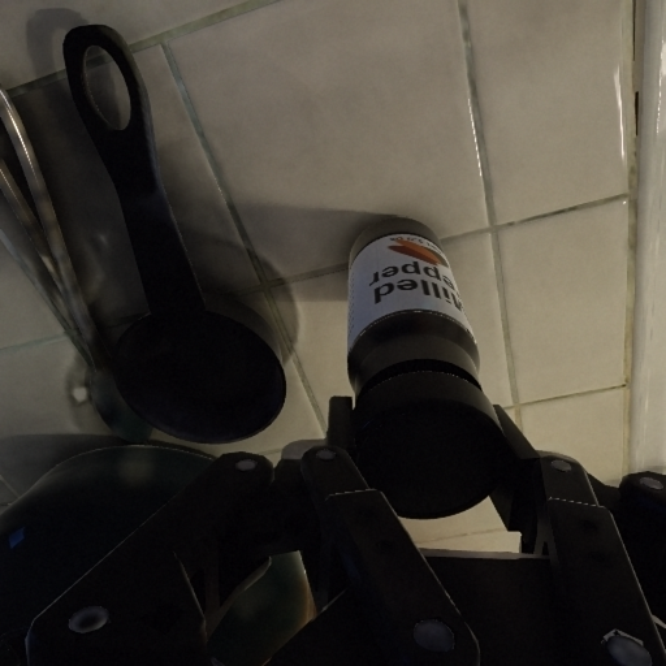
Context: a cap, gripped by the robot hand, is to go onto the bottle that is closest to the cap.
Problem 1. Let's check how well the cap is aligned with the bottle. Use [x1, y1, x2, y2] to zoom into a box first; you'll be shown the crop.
[310, 270, 530, 490]
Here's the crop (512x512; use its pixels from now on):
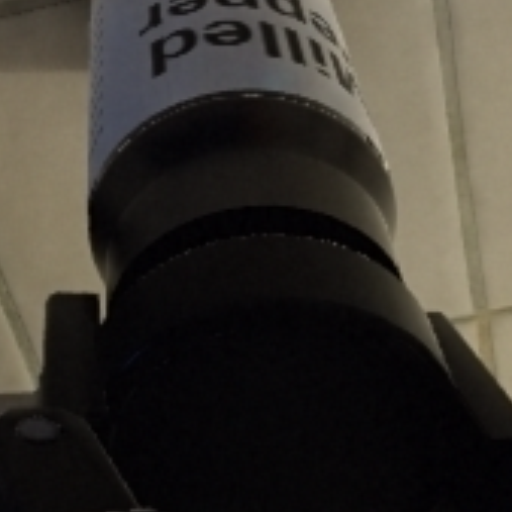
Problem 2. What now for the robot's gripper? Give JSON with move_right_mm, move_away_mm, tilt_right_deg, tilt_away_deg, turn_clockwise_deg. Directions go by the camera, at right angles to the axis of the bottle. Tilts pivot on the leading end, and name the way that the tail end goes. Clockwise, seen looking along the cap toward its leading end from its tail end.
{"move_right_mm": 0.6, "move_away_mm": -2.5, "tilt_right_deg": -1, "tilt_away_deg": 4, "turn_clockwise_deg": 0}
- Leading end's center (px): (259, 377)
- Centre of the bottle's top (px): (256, 325)
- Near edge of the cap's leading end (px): (237, 235)
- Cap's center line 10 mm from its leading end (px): (270, 432)
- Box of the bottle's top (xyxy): [105, 204, 409, 430]
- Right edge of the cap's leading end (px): (436, 352)
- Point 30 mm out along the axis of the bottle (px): (285, 510)
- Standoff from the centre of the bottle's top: 6.9 mm
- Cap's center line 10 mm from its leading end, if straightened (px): (268, 436)
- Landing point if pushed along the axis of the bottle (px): (254, 340)
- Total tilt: 4.2°
